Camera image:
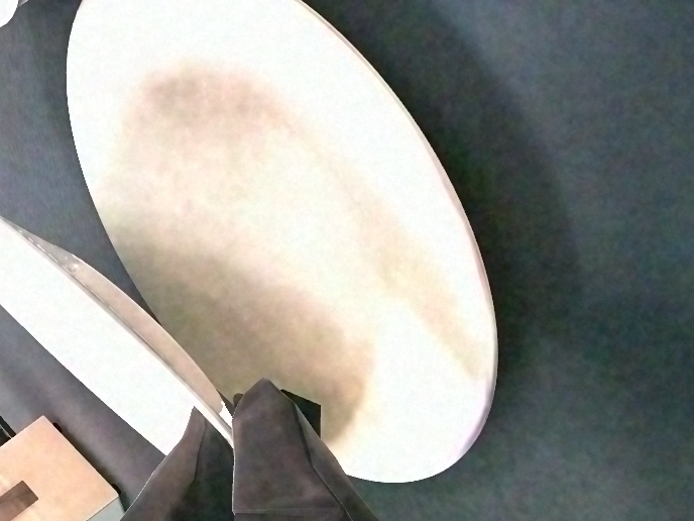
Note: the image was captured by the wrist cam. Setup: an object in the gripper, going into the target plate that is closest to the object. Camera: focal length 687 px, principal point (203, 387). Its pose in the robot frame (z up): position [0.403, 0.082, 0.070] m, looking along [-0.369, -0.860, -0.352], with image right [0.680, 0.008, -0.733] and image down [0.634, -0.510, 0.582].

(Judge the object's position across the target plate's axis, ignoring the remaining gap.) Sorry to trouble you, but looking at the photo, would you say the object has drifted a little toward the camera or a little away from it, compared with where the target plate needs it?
away
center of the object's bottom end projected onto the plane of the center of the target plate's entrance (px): (194, 291)
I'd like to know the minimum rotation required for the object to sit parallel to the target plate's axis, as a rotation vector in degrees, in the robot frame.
[-12, -5, 0]
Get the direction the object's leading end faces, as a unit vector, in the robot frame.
[-0.09, 0.21, -0.97]
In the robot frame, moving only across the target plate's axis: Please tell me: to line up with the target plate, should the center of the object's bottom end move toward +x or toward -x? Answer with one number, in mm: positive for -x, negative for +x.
-12.0
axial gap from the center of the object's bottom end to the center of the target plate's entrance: 16.6 mm
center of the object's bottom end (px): (132, 336)
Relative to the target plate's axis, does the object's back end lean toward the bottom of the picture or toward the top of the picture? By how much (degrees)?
11° down
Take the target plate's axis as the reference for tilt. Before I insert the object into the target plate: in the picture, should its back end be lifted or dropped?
Lifted
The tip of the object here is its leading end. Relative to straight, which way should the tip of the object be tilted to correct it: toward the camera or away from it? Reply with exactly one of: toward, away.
away
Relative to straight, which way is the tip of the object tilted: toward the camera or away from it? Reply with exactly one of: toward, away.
toward
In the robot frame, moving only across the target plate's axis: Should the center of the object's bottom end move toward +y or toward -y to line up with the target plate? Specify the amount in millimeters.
18.6 mm +y
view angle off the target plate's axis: 61°
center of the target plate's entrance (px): (239, 264)
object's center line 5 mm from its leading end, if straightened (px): (112, 350)
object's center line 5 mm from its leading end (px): (115, 354)
